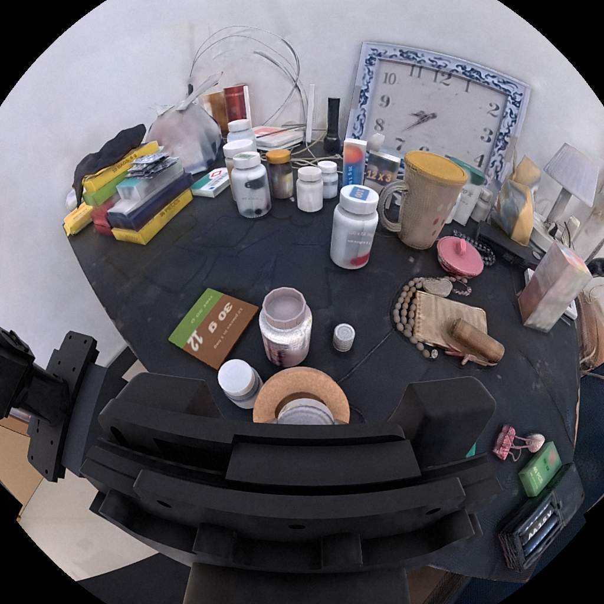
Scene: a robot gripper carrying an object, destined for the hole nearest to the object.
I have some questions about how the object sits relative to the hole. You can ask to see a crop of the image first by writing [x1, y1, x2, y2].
[230, 360, 340, 470]
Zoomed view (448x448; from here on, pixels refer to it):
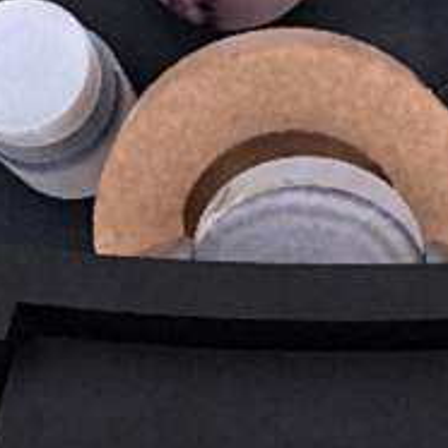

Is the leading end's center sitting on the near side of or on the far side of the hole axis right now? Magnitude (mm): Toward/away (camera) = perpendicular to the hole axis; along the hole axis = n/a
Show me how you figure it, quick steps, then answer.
Leading end at (308, 254), hole at (293, 235)
Gap along the axis ≈ 8.7 mm
Pushed straight in, it lands at (305, 236)
Its miss has a component of 3.2 px to the far side
Scale that way ≈ 5.25 px/mm
Offset = 3.2 / 5.25 = 0.6 mm
Answer: far side, 0.6 mm

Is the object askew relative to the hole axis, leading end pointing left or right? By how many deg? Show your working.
Leading end at (308, 254)
10 mm back along its center line: (307, 282)
If it were straight, that would be at (313, 277)
The difference has a component of 6.7 px left
At about 6.52 px/mm, that's 6.7 / 6.52 = 1.0 mm
Its rear end leans asin(1.0 / 10) = 6° that way, so its leading end points right
Answer: right, 6°

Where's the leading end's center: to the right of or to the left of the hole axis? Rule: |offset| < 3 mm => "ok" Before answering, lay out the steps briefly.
Leading end at (308, 254), hole at (293, 235)
Gap along the axis ≈ 8.7 mm
Pushed straight in, it lands at (305, 236)
Its miss has a component of 11.4 px right
Scale that way ≈ 5.86 px/mm
Offset = 11.4 / 5.86 = 1.9 mm
Answer: ok
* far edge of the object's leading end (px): (326, 346)
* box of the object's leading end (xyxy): [196, 153, 422, 346]
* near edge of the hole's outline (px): (274, 130)
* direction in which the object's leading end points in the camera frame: [0.03, 0.01, 1.00]
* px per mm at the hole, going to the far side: 5.3
